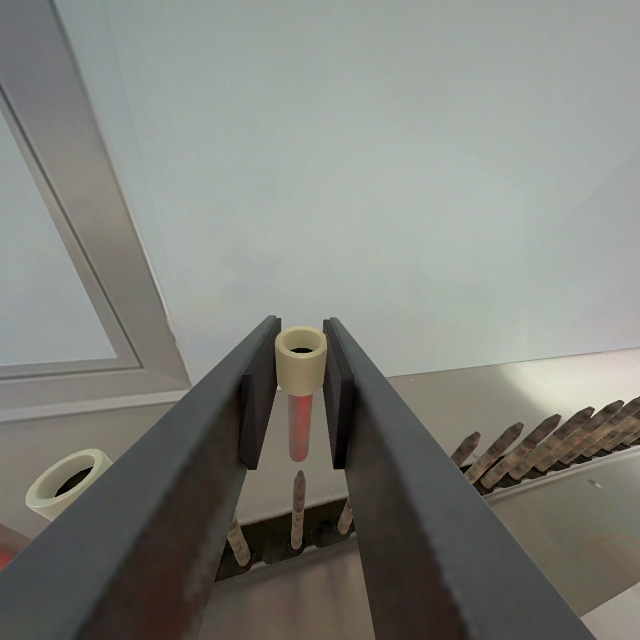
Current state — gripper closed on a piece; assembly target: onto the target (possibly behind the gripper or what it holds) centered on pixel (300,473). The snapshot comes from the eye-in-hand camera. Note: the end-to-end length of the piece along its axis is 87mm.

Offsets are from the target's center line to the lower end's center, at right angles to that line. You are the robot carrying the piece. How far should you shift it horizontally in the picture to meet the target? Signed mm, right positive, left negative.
+1.9 mm
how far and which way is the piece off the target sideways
1.9 mm left
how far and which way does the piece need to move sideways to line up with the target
1.9 mm right
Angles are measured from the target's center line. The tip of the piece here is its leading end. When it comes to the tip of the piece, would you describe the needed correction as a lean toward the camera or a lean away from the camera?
Toward
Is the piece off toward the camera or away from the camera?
away from the camera
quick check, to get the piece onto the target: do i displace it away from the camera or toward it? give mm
toward the camera, 2.9 mm
